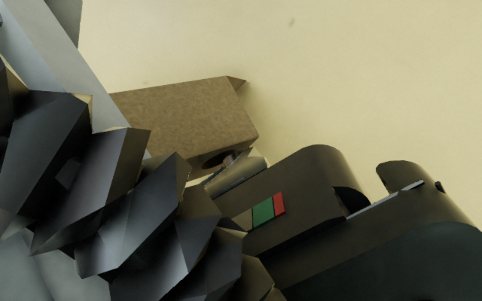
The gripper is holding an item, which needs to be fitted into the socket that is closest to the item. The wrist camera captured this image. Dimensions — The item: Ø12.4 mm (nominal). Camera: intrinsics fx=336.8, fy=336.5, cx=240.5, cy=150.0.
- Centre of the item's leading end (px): (234, 155)
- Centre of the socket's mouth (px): (219, 159)
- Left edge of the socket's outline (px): (201, 168)
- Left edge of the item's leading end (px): (222, 161)
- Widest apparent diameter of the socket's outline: 40 px
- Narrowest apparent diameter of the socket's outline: 10 px
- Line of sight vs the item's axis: 74.7 degrees
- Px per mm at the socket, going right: 2.3
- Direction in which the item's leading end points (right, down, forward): [-0.44, -0.85, 0.27]
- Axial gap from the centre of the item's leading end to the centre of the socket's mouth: 1 mm
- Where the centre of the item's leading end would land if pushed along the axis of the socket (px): (233, 153)
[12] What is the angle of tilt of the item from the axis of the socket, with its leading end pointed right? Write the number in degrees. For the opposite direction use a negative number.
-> +0.5
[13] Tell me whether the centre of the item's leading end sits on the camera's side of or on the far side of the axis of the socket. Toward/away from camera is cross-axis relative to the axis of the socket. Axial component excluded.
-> Far side
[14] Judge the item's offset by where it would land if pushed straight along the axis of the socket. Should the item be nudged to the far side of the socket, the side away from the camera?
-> No
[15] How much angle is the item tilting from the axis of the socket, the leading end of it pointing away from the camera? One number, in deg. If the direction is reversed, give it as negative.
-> +1.6
